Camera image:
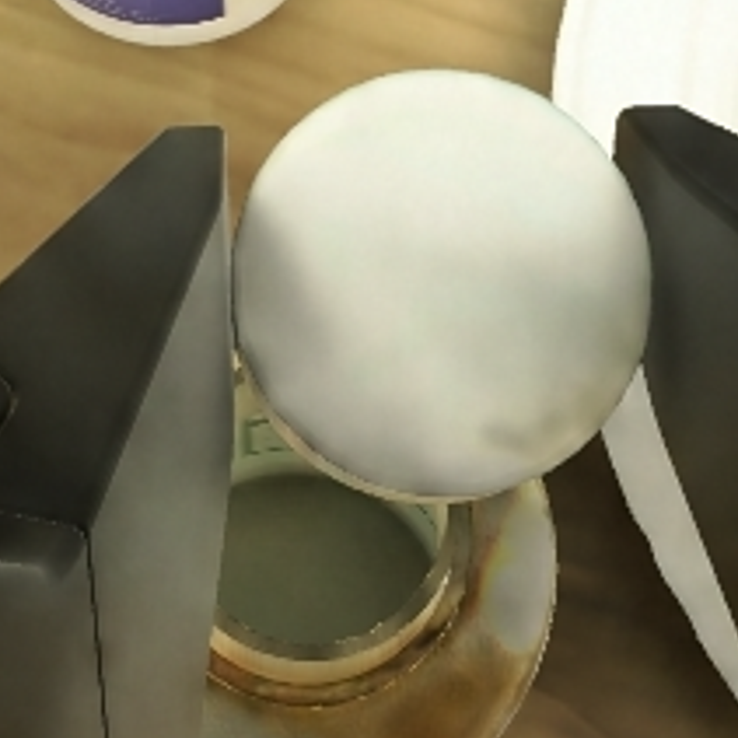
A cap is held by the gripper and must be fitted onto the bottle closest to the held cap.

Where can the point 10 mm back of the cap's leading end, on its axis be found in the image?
[440, 277]

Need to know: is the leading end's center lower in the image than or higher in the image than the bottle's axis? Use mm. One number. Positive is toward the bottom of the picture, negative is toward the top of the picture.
-11.4

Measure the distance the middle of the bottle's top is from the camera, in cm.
12.2 cm

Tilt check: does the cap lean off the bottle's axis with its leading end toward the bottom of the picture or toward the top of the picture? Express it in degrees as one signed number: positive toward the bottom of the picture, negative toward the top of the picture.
-11

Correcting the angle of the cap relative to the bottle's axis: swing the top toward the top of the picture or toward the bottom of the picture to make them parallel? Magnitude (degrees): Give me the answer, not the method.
up, 11 deg

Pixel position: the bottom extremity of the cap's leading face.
[433, 504]

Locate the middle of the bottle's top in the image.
[310, 498]

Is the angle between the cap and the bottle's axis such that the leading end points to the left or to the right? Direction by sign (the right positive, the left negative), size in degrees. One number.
1

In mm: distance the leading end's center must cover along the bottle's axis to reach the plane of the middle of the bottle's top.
Can't tell exactly when looking along the axis: roughly 8 to 21 mm. A look from the side would help.

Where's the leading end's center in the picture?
[427, 293]

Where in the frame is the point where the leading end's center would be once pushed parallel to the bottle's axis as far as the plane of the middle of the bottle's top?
[414, 340]
